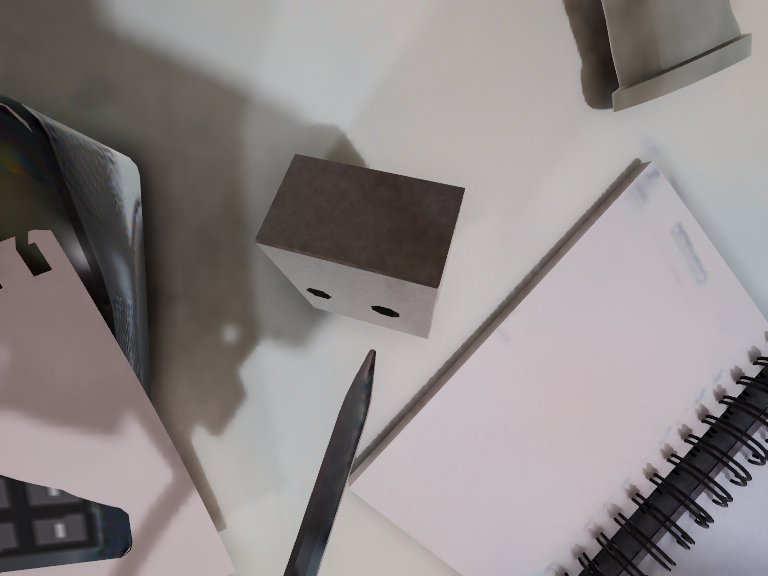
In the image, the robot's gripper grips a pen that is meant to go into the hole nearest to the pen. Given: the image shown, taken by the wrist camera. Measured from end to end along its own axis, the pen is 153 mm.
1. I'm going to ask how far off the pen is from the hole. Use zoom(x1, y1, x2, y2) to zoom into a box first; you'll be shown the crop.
zoom(260, 240, 450, 430)
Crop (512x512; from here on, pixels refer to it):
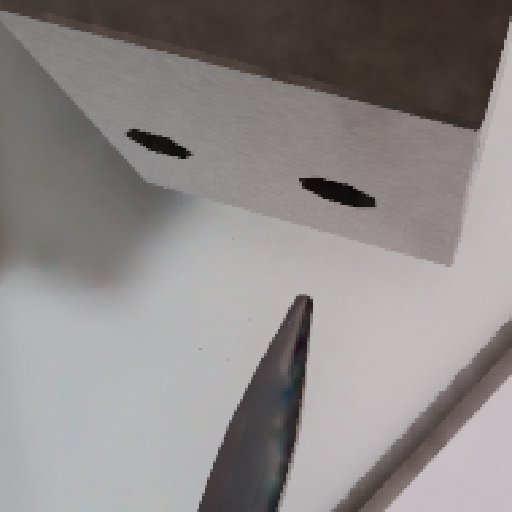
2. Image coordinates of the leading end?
(306, 294)
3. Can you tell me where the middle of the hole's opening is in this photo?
(337, 193)
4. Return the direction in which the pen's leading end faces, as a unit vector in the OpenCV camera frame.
[0.29, -0.92, 0.27]
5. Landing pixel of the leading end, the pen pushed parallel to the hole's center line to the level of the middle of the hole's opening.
(340, 185)
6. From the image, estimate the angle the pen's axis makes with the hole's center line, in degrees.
2
